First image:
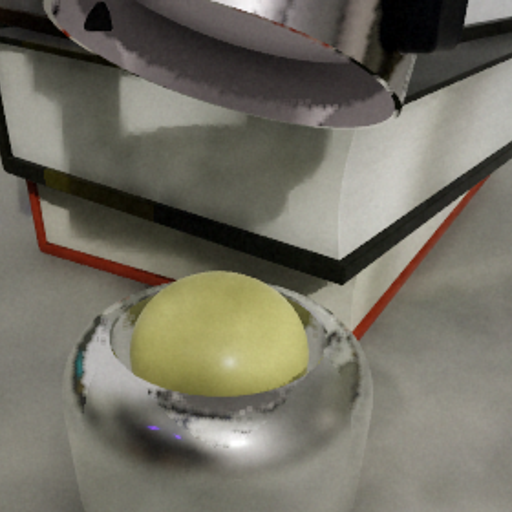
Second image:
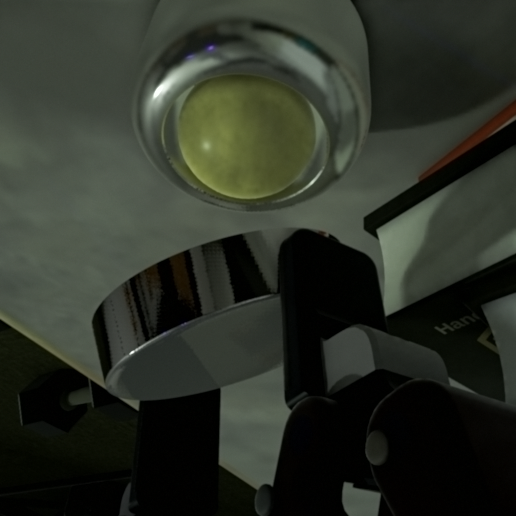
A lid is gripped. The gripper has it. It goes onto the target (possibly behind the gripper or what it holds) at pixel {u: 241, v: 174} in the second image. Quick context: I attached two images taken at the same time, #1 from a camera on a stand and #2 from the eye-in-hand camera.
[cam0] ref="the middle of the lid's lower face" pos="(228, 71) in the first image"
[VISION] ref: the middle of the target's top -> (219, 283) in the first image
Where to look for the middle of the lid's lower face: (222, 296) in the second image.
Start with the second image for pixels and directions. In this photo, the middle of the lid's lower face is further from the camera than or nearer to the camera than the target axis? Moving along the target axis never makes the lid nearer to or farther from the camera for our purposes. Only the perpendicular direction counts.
further
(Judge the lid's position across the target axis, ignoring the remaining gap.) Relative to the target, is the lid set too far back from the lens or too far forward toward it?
Too far back from the lens, 1.6 mm.
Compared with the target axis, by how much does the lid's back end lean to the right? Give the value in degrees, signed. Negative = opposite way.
+25
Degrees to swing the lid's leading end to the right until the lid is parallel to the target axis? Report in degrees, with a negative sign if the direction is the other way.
+25
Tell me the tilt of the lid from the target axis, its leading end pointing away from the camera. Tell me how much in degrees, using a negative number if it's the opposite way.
-12
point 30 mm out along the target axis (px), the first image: (219, 138)
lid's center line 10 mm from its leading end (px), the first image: (241, 9)
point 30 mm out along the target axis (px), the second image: (229, 255)
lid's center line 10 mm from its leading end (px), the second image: (235, 333)
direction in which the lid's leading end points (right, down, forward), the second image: [-0.32, -0.87, 0.38]
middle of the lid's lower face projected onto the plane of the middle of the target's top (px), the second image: (239, 178)
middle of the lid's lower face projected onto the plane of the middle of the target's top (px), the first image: (227, 284)
